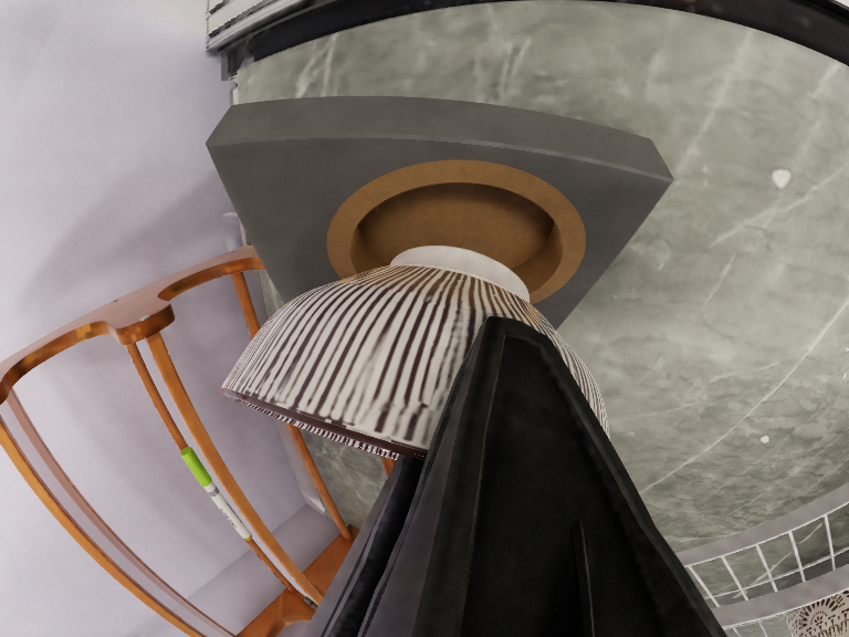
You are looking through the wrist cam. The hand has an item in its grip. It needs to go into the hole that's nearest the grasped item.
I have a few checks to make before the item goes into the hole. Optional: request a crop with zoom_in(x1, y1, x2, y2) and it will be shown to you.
zoom_in(190, 20, 630, 460)
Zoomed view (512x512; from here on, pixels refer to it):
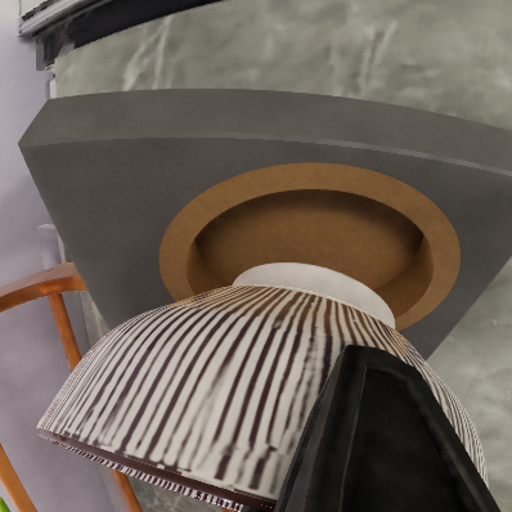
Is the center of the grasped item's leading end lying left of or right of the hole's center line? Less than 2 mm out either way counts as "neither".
neither
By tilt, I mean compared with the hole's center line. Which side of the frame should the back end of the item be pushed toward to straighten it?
Right
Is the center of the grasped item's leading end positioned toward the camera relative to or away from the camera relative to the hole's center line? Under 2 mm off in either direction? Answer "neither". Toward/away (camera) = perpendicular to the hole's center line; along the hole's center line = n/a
neither
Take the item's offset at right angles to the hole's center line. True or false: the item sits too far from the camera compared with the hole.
True
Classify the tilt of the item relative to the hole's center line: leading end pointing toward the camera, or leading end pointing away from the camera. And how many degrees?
1° toward
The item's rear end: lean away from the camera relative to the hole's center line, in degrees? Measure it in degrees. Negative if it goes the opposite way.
1
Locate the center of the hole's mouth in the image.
(310, 281)
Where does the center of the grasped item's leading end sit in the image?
(312, 312)
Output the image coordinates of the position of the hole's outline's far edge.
(311, 339)
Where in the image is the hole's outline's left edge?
(189, 285)
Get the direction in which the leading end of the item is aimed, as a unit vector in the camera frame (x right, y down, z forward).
[0.27, -0.88, 0.39]
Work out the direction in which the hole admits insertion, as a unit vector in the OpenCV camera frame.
[0.03, -0.89, 0.45]
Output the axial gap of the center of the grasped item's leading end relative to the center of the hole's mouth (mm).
10.4
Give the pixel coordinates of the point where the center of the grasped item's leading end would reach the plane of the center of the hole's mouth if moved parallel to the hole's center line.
(311, 283)
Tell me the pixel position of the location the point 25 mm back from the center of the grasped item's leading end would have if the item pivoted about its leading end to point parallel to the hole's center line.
(313, 392)
